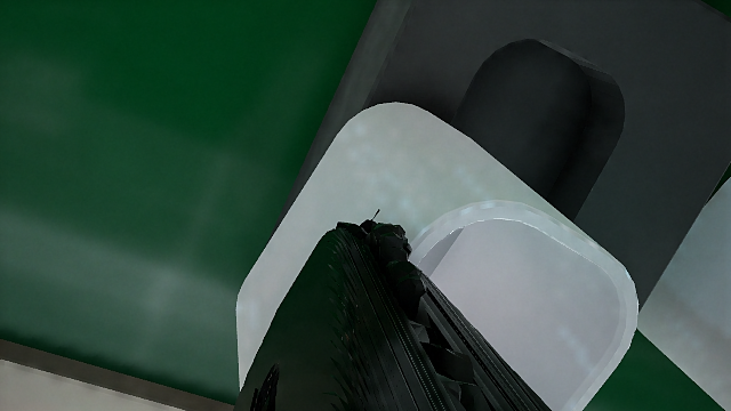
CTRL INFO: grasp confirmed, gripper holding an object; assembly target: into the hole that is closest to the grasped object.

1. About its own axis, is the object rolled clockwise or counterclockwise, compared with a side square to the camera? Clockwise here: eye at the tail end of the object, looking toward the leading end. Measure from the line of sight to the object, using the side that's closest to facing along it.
Counterclockwise
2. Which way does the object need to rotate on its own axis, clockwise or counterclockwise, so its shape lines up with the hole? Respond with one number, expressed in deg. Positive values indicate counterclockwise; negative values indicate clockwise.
8
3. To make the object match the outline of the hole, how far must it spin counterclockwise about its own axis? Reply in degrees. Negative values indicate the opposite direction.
8
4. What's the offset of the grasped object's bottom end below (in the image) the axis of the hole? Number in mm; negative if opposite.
6.8
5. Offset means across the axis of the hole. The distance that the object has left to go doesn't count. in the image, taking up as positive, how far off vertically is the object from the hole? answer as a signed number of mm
-6.8 mm
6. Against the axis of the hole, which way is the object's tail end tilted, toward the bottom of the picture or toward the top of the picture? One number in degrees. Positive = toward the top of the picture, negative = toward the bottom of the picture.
-1
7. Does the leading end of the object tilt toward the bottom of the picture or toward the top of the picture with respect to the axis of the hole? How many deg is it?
1° up
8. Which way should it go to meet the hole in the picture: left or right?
Right
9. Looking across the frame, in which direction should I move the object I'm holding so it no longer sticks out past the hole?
To the right.
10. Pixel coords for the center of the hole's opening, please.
(508, 186)
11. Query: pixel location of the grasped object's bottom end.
(364, 245)
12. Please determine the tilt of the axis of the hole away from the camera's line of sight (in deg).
28
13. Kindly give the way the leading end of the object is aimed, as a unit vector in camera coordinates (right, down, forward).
[-0.19, -0.35, 0.92]
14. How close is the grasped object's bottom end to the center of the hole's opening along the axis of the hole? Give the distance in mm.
4.0 mm
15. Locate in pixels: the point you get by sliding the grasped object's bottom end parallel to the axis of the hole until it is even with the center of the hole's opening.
(359, 236)
